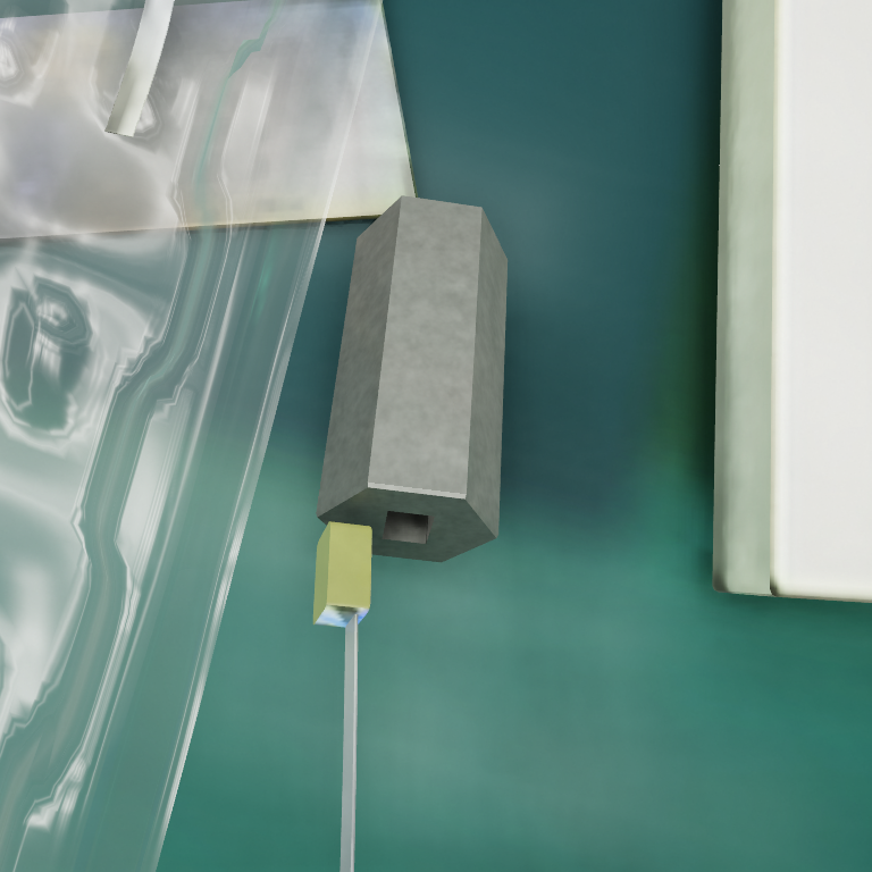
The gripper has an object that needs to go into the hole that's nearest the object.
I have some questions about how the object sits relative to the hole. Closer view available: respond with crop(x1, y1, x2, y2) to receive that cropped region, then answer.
crop(120, 432, 560, 872)
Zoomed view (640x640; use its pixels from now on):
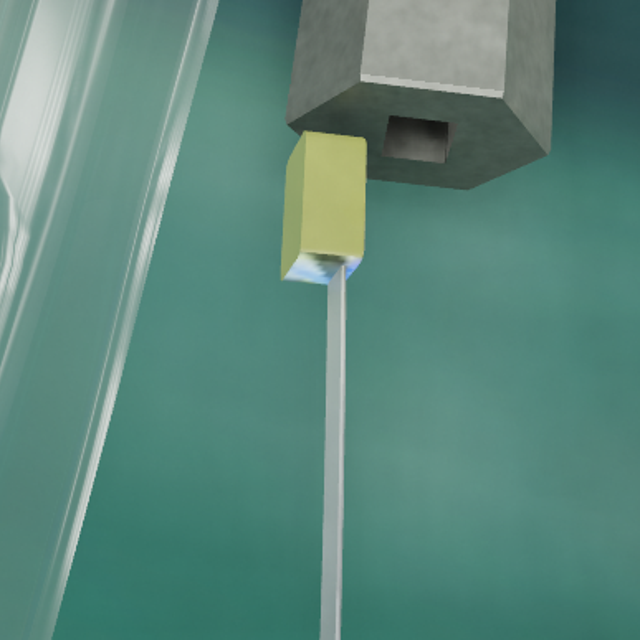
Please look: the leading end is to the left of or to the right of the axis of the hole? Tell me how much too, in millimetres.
left, 8.4 mm
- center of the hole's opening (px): [418, 140]
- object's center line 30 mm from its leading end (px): [312, 497]
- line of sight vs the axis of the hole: 65 degrees
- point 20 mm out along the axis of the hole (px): [399, 350]
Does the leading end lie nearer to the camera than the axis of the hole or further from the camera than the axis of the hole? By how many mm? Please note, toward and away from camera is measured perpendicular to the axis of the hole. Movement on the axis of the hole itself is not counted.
nearer, 3.3 mm
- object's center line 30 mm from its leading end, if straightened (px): [281, 495]
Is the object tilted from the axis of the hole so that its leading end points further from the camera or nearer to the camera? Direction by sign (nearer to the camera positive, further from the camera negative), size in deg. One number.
1
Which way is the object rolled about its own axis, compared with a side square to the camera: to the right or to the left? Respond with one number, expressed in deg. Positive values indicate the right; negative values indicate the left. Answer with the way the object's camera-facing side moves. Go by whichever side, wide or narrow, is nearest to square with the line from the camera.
12
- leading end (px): [326, 148]
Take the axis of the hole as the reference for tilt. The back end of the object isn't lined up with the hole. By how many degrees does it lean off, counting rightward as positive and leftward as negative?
+5°
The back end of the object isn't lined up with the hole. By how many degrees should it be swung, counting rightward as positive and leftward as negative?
-5°
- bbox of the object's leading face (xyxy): [286, 126, 367, 169]
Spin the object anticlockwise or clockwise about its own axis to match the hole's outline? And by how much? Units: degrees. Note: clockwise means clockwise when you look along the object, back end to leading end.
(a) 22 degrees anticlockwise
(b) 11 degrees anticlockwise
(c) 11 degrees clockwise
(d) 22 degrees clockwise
b
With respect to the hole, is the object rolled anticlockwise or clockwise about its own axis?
clockwise
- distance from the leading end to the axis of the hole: 9.0 mm
